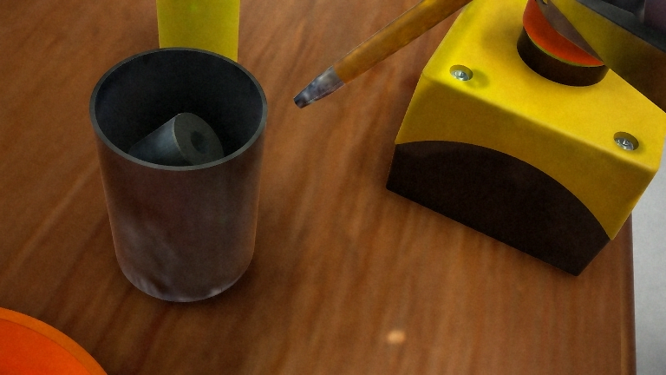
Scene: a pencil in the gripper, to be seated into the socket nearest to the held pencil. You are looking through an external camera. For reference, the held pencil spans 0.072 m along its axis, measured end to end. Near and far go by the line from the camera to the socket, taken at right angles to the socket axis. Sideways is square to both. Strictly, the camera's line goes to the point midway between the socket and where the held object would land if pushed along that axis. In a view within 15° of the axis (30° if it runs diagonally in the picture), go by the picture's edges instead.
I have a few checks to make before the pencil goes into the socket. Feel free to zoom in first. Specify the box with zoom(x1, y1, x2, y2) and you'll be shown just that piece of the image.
zoom(180, 0, 450, 270)
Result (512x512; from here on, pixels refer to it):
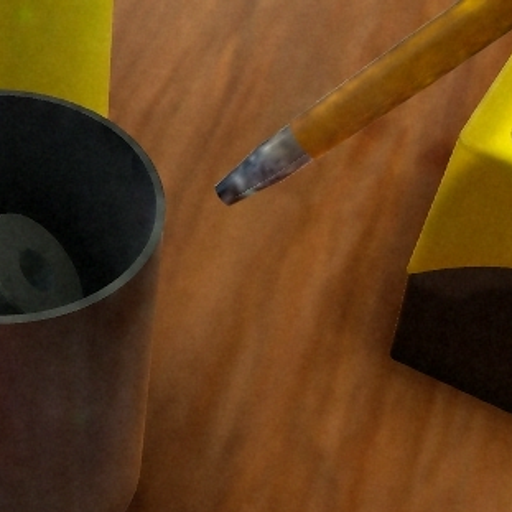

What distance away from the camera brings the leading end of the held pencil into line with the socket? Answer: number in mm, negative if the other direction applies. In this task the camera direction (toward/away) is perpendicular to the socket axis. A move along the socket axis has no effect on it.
+4.0

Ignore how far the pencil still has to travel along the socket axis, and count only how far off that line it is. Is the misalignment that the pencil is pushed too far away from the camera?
No

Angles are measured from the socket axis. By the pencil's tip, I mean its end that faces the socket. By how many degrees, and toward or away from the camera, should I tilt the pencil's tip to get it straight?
5 degrees, away from the camera.

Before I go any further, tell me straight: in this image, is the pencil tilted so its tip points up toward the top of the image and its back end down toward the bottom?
No

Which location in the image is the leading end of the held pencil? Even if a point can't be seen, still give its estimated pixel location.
[222, 195]

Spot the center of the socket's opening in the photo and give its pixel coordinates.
[37, 270]

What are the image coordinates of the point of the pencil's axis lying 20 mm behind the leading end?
[350, 108]

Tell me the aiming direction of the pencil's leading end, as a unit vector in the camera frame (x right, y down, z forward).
[-0.80, 0.49, 0.35]

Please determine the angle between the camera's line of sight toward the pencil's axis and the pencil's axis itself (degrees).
71

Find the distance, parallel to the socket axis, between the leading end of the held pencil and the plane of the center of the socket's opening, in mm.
32.3 mm

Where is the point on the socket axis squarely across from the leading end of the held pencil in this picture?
[212, 156]

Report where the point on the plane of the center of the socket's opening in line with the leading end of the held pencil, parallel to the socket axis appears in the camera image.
[43, 308]

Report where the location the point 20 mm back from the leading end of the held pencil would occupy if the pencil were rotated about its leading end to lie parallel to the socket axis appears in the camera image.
[350, 115]
